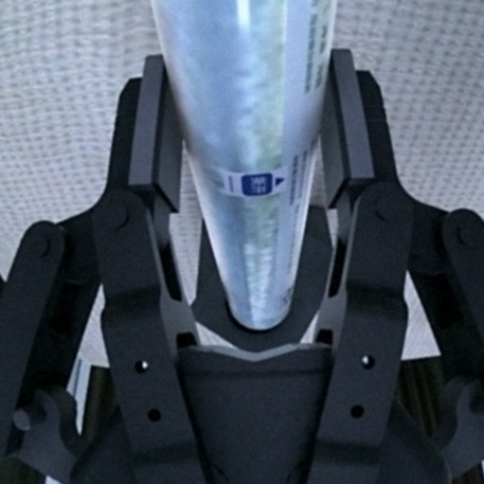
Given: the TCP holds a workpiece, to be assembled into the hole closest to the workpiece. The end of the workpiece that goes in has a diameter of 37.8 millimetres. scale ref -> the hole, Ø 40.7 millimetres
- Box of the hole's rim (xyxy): [223, 270, 288, 333]
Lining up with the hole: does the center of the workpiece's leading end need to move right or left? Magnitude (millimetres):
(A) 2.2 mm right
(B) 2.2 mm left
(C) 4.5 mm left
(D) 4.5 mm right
B
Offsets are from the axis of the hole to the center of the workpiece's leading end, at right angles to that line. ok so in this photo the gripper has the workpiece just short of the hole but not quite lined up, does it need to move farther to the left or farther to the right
farther to the left
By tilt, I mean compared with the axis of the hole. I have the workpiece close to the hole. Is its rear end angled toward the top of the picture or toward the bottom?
Top
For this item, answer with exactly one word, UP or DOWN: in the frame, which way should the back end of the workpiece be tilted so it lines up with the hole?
DOWN
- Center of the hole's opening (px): (256, 301)
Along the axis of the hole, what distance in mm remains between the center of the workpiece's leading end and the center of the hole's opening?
Can't tell exactly from nearly end-on: probably 0 to 11 mm. A side view would settle it.
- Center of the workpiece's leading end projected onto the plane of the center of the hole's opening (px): (259, 301)
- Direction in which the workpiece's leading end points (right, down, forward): [0.03, 0.53, 0.85]
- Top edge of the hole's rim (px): (256, 270)
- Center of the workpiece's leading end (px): (259, 300)
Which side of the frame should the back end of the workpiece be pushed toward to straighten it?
Right
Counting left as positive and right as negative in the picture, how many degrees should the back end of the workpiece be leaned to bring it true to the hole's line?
-2°
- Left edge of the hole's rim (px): (223, 301)
